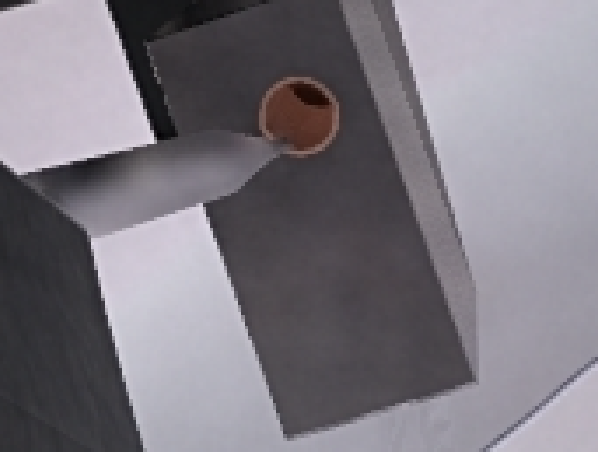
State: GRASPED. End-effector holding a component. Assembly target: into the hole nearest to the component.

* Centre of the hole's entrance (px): (299, 116)
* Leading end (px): (261, 150)
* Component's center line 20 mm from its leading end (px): (185, 171)
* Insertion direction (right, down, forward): [0.21, -0.06, 0.98]
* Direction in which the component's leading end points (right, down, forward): [0.39, 0.01, 0.92]

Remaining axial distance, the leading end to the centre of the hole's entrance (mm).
Can't tell exactly from nearly end-on: probably 4 to 24 mm. A look from the side would settle it.
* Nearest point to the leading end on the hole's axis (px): (293, 127)
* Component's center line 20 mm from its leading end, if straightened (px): (237, 194)
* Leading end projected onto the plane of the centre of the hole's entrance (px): (268, 138)

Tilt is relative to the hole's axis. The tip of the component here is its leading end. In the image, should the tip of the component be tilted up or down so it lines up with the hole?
up

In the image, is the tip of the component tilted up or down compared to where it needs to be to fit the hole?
down

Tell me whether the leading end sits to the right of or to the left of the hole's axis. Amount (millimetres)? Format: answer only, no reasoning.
2.5 mm left
